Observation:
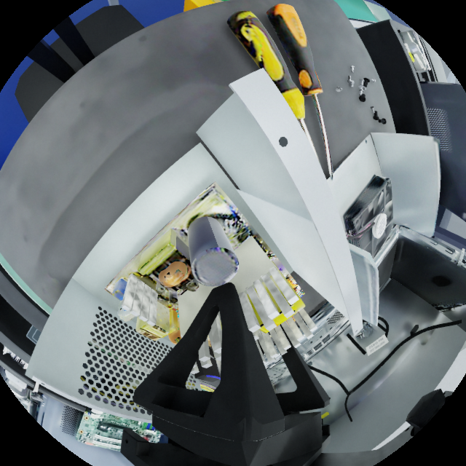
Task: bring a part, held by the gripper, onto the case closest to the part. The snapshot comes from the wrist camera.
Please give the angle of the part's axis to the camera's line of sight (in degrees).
46.4
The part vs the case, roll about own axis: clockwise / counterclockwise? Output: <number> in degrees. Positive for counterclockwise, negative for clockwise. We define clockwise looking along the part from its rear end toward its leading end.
+1.6
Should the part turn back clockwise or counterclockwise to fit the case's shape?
clockwise
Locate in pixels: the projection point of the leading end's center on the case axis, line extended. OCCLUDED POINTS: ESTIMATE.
(192, 286)
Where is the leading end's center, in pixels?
(217, 296)
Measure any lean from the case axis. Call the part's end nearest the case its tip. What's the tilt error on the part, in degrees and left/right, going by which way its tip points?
4.8° right
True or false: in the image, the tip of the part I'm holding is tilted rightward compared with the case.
True
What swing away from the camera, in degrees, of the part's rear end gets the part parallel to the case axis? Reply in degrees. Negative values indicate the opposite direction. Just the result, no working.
-3.9
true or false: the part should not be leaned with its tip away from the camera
false
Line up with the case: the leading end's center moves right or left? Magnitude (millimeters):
15.7 mm left
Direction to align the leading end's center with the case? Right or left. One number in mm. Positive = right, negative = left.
-15.7
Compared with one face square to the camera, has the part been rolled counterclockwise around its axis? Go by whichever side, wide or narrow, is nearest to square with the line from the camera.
yes
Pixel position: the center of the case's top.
(190, 279)
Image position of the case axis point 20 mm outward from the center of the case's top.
(194, 295)
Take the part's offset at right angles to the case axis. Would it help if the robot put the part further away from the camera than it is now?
No
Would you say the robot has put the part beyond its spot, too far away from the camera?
Yes
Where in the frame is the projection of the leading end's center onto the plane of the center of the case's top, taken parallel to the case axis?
(214, 289)
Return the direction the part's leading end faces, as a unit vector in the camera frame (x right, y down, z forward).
[-0.26, -0.43, 0.86]
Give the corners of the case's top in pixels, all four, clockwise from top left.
(200, 141), (294, 270), (191, 351), (71, 277)
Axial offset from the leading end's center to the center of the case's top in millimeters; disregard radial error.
9.9 mm
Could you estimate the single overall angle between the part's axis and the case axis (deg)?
6.2
